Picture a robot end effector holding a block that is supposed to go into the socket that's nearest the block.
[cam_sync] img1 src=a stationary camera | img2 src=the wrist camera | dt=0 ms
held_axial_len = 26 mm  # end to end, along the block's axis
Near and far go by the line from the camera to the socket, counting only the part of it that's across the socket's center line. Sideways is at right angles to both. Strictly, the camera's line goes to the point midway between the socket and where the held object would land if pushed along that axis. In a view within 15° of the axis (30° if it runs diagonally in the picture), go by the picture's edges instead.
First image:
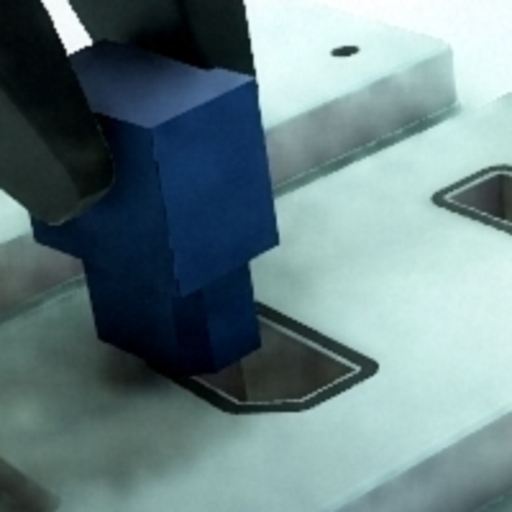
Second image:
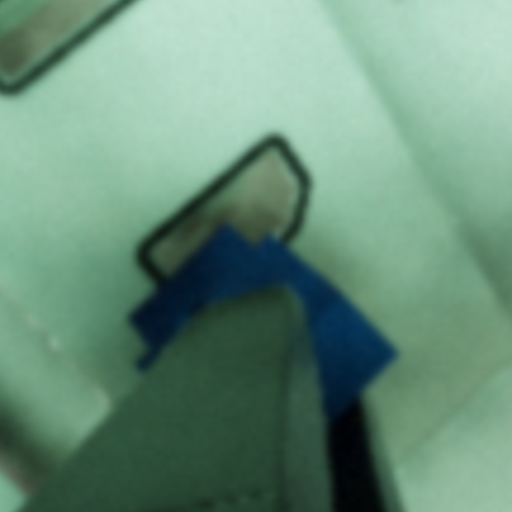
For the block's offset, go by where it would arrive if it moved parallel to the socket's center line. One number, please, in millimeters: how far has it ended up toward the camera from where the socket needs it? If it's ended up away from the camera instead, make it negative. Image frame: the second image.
-2.0 mm

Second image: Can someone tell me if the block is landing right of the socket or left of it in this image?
It's landing left of it.

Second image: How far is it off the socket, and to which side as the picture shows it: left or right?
8.3 mm to the left

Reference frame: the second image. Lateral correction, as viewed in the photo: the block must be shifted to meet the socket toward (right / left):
Right
